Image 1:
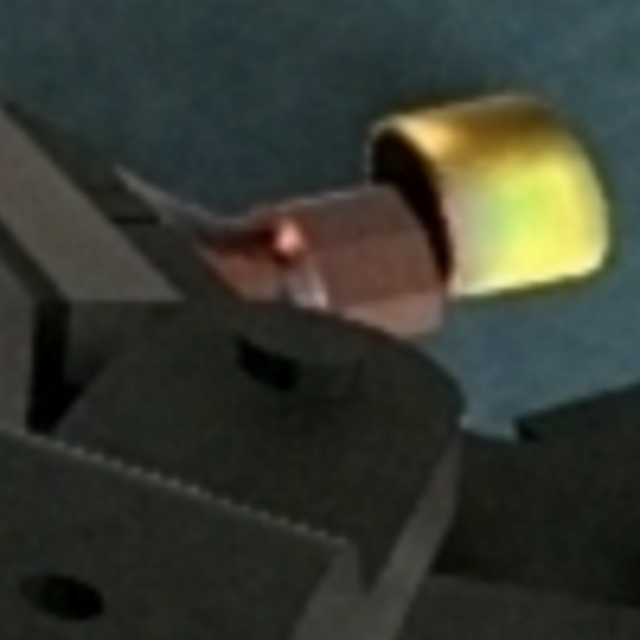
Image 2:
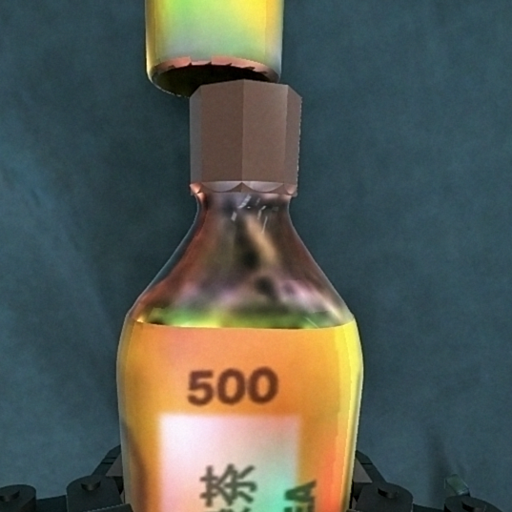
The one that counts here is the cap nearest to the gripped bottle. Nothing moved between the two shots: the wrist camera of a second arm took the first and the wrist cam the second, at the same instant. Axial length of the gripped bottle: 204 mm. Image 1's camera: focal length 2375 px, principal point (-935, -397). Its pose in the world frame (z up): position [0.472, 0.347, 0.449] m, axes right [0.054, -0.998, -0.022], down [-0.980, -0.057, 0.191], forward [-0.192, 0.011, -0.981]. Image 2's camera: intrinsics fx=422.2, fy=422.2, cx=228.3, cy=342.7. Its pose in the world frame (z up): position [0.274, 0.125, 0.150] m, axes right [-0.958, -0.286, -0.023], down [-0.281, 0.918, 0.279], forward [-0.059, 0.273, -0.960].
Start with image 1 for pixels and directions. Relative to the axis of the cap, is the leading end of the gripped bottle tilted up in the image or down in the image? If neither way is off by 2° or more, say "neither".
neither
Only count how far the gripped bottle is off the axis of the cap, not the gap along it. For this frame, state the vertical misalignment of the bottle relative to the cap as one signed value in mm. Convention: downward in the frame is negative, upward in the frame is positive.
-8.0 mm
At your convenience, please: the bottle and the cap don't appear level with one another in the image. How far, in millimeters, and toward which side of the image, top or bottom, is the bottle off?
Toward the bottom, 8.0 mm
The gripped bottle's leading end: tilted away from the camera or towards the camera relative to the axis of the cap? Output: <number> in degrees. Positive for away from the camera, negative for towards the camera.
0
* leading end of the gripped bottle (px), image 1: (402, 256)
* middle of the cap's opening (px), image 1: (409, 208)
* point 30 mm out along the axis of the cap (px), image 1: (247, 239)
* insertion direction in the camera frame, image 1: [0.98, -0.21, -0.06]
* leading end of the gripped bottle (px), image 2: (245, 97)
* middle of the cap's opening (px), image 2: (214, 84)
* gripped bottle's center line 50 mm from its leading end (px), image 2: (241, 297)
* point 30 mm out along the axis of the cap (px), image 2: (213, 209)
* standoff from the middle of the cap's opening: 3.5 mm
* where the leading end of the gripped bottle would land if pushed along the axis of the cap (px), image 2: (245, 81)
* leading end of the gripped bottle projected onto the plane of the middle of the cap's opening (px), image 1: (421, 252)
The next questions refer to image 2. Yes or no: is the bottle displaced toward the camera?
Yes
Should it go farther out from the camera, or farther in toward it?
Farther out from the camera, 2.6 mm.
